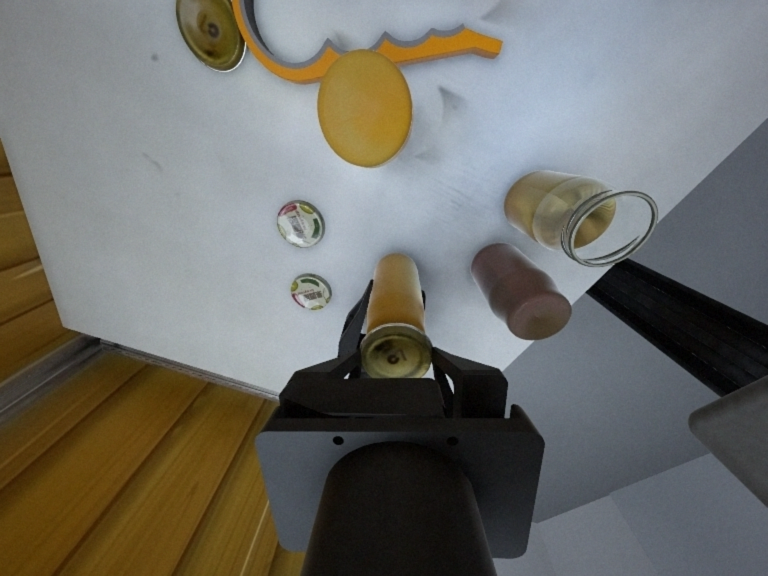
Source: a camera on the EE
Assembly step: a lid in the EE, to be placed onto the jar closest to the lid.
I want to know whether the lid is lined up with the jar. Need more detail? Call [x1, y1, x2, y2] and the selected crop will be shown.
[320, 280, 450, 410]
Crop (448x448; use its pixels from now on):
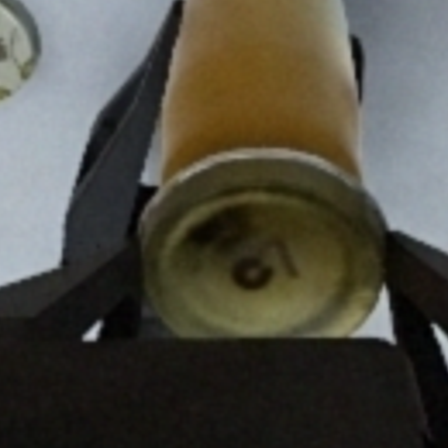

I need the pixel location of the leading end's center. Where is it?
(262, 249)

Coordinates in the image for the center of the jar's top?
(260, 211)

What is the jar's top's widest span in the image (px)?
192

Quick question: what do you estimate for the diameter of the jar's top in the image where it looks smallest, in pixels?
143

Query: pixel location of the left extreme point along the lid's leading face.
(137, 248)

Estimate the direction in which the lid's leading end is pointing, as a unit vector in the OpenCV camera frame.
[0.03, -0.44, 0.90]

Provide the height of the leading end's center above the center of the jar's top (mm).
15

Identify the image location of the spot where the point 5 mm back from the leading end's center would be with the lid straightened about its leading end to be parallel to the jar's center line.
(262, 265)

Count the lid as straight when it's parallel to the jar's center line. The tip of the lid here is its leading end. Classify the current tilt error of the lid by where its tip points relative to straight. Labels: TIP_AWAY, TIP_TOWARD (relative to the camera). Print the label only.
TIP_AWAY

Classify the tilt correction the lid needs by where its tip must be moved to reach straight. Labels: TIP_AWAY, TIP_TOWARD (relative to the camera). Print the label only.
TIP_TOWARD
